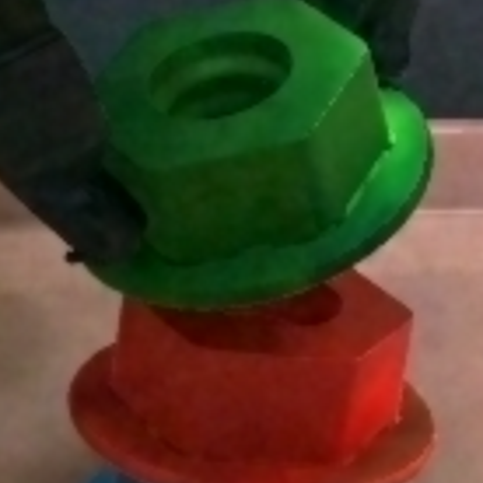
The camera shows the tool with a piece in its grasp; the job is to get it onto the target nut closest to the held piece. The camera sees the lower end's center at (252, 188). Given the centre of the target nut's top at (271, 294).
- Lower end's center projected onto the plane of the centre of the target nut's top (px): (240, 271)
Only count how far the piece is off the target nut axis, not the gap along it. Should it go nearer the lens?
Yes
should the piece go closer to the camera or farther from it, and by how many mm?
closer to the camera, 4.4 mm
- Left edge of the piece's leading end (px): (71, 210)
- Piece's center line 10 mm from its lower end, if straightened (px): (267, 87)
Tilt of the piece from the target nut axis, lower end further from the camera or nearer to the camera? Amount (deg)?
Further, 18°
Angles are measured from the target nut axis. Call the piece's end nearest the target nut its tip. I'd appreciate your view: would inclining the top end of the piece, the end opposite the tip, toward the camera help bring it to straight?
No
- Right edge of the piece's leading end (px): (436, 166)
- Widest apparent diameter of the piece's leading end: 375 px
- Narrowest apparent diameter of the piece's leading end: 222 px
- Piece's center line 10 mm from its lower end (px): (227, 102)
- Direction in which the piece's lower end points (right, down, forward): [0.14, 0.79, 0.60]
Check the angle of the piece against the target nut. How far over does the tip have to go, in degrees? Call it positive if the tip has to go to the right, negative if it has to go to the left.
-19°
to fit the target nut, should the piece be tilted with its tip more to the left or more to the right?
left
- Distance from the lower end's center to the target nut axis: 5.4 mm
